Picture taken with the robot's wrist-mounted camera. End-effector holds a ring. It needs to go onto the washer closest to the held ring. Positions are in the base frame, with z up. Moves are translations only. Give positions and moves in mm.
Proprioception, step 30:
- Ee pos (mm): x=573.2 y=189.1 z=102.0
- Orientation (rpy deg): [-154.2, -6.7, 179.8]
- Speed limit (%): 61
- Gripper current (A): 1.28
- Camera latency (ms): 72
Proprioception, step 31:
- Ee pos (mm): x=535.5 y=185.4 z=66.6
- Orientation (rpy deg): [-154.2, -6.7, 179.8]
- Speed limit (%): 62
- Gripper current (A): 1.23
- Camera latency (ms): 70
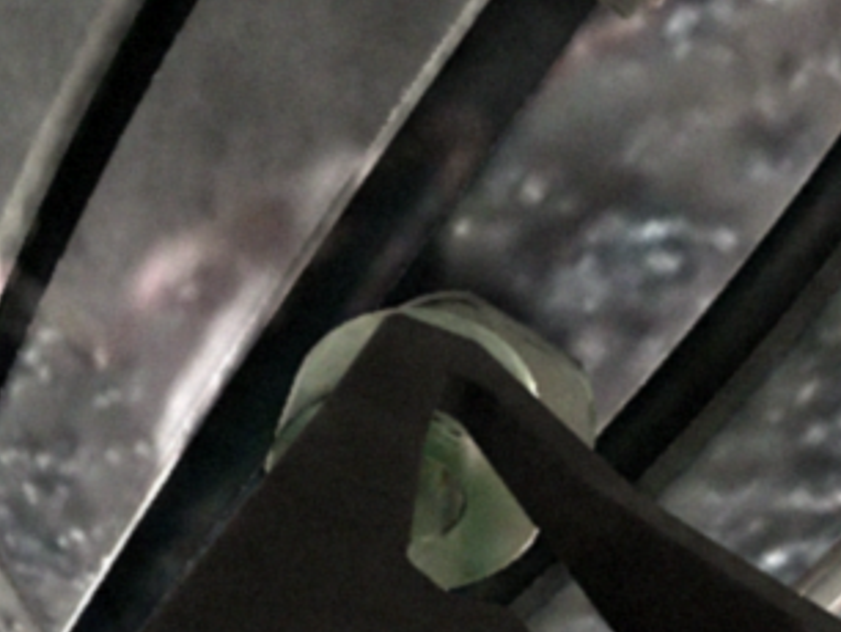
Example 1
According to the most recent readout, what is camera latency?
70 ms

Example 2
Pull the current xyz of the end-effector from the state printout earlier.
x=535.5 y=185.4 z=66.6

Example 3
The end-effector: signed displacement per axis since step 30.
x=-37.7 y=-3.7 z=-35.4

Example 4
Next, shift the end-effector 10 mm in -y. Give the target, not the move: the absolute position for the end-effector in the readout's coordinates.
x=535.5 y=175.4 z=66.6
